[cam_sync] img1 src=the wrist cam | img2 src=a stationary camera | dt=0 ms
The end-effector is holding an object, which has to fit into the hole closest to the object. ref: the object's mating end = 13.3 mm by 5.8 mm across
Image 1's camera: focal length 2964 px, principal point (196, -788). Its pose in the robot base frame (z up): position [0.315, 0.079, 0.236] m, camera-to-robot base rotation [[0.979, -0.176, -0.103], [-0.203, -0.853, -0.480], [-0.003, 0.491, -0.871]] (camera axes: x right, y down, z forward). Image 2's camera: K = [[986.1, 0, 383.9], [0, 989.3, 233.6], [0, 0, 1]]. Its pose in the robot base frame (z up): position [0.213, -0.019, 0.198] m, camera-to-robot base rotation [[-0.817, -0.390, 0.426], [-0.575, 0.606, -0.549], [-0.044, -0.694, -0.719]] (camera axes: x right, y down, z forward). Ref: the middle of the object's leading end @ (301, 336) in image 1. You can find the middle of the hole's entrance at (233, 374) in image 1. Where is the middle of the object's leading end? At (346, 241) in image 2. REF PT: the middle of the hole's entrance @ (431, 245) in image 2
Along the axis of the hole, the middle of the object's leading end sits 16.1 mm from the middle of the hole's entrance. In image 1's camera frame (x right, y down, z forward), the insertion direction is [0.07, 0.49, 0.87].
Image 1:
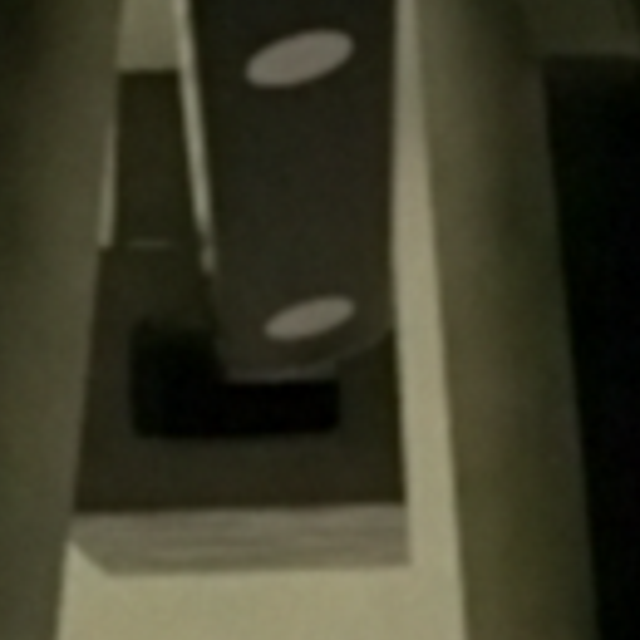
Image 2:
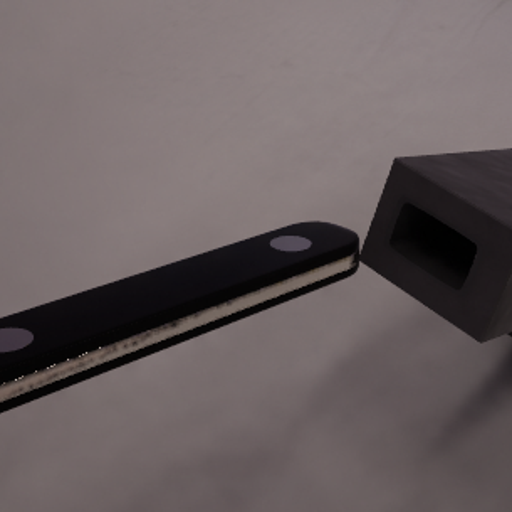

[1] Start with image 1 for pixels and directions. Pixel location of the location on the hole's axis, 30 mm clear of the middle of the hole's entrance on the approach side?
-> (210, 313)
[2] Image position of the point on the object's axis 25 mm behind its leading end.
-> (296, 216)
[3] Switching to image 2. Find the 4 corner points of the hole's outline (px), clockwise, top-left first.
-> (404, 199), (480, 245), (460, 293), (387, 245)
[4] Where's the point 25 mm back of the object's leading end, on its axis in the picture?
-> (226, 283)
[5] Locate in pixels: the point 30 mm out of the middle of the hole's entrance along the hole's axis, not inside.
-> (317, 269)
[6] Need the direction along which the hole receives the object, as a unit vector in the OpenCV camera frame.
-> [0.60, -0.11, 0.79]
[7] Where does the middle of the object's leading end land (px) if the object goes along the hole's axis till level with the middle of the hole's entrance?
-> (405, 230)
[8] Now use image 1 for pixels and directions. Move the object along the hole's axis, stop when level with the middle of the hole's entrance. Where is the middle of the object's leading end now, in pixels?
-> (308, 367)
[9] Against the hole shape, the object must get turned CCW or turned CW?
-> CW
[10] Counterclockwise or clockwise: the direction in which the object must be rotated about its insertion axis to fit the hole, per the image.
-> clockwise
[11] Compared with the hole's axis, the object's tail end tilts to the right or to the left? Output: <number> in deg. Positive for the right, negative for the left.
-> 1
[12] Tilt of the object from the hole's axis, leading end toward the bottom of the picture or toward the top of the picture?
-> Down
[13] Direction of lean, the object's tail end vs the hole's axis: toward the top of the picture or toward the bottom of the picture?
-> Up
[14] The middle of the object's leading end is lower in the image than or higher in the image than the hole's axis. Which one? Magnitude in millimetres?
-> 0.5 mm higher
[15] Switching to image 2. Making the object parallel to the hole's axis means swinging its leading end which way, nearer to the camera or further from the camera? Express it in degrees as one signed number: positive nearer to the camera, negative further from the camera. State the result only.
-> -7
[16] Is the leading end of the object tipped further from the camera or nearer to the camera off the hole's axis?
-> Nearer
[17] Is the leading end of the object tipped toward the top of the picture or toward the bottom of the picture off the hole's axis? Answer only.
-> Up
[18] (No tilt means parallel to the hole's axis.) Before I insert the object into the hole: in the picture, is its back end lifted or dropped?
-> Dropped
